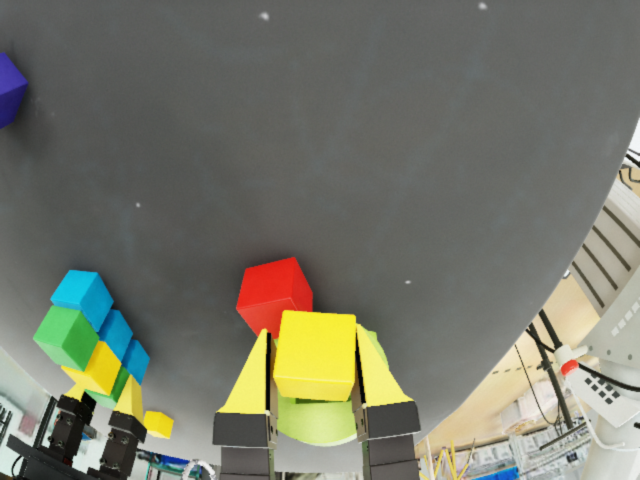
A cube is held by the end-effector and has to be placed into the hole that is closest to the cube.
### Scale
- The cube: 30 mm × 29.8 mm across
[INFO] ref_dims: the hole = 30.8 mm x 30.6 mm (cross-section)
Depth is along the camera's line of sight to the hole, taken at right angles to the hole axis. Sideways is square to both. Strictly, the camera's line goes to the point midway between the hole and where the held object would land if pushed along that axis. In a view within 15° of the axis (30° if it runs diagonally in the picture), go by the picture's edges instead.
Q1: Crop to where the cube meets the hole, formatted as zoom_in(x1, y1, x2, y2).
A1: zoom_in(270, 310, 390, 430)
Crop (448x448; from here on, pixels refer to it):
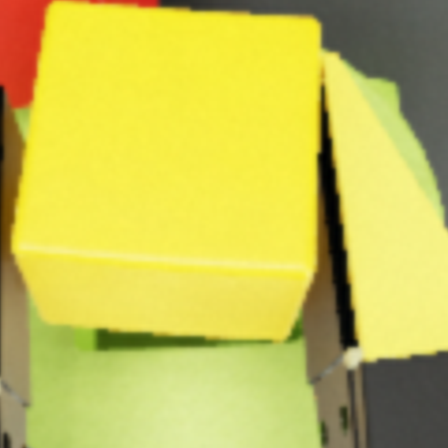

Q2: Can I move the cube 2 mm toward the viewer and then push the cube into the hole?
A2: Not yet. That move goes the wrong way. Tilt the cube's back end 7° to the left, pivoting on its leading end. Twist it 6° anticlockwise, as seen from its back end. Move the cube 2 mm away from the viewer. Then slide it straight in.

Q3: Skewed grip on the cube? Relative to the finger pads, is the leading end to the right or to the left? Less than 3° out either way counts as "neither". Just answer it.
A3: neither

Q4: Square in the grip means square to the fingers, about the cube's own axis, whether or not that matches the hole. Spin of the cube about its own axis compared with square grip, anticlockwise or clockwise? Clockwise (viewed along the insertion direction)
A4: Clockwise
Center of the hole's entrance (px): (184, 242)
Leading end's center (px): (173, 222)
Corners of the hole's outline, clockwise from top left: (77, 147), (289, 135), (302, 341), (74, 350)
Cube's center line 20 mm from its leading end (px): (173, 165)
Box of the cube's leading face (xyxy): [39, 107, 296, 342]
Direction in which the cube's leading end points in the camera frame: [-0.01, 0.68, 0.74]
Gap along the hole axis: 17 mm
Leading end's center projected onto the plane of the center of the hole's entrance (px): (187, 257)
